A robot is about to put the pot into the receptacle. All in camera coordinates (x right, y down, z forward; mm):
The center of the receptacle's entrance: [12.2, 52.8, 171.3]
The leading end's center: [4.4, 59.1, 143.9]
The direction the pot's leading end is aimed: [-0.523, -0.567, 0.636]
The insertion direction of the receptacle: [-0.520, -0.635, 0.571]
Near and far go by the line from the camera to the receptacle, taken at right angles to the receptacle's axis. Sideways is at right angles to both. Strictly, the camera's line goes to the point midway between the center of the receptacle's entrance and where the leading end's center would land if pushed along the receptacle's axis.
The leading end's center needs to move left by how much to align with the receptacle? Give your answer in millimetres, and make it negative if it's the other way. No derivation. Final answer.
-14.0
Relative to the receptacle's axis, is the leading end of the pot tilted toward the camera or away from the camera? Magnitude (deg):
5.1° away
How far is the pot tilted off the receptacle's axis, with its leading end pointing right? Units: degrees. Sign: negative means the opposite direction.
-1.7
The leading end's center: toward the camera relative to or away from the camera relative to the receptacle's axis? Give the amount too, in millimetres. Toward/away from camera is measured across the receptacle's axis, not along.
20.3 mm toward
